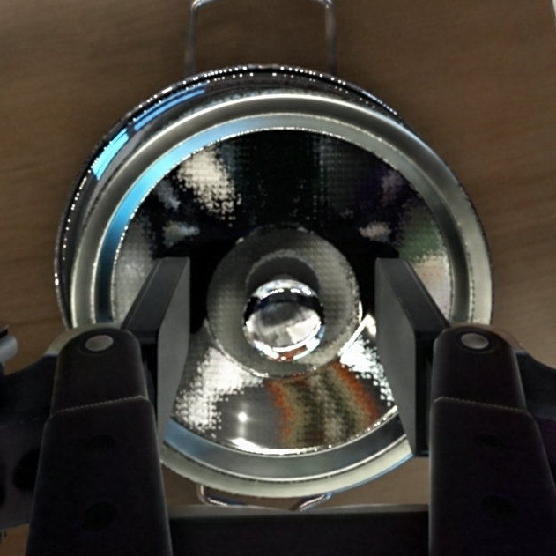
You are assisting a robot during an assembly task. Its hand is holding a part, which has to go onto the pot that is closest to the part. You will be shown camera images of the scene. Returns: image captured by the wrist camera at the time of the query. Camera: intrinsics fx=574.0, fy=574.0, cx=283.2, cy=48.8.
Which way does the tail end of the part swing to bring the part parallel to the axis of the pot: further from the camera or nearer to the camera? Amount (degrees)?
1.0° further
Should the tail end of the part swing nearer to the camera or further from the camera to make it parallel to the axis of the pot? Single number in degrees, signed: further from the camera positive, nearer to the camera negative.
1.0
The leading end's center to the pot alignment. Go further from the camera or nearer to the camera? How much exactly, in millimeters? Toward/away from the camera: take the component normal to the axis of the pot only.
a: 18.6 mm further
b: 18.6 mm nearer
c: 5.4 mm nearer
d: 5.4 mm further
c
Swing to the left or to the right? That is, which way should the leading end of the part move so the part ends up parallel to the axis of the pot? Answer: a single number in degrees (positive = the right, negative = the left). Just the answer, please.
-0.7
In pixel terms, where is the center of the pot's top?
(263, 270)
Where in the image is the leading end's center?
(283, 293)
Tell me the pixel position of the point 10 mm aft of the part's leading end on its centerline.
(284, 316)
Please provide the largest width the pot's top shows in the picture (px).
414
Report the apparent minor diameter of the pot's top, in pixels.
394
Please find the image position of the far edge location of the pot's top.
(267, 463)
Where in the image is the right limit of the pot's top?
(469, 264)
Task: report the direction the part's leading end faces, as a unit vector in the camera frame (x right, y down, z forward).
[-0.01, -0.08, 1.00]
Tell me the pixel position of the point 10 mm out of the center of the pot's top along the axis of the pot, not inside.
(262, 291)
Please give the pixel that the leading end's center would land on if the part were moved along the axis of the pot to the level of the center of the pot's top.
(283, 291)
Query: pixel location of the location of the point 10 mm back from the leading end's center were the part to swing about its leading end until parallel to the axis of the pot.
(285, 317)
